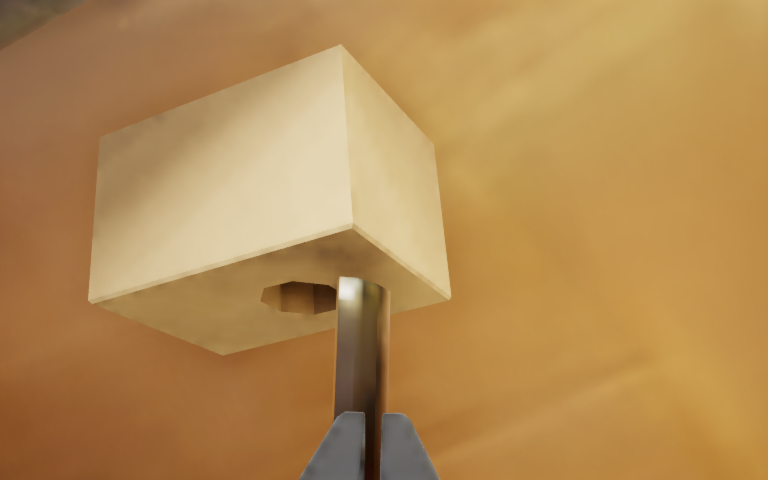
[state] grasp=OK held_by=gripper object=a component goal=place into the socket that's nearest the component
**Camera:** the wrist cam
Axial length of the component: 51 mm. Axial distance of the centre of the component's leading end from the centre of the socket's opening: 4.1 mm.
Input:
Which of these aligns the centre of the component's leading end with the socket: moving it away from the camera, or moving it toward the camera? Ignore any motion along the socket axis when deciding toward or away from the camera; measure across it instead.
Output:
Away

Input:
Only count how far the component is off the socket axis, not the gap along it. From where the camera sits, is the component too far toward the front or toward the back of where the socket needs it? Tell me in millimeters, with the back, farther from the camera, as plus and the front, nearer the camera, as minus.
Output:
-15 mm

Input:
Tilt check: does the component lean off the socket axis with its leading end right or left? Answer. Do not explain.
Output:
Right

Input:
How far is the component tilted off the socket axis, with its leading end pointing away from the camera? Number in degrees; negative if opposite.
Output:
-7

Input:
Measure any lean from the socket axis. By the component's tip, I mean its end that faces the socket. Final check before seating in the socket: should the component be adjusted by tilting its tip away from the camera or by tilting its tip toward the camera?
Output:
It should be adjusted by tilting its tip 7° away from the camera.
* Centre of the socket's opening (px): [303, 298]
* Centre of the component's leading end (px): [363, 282]
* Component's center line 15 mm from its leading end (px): [360, 389]
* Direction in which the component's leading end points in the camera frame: [0.02, -0.95, 0.32]
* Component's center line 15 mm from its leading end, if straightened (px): [371, 386]
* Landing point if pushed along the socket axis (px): [362, 255]
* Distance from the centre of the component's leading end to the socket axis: 18 mm
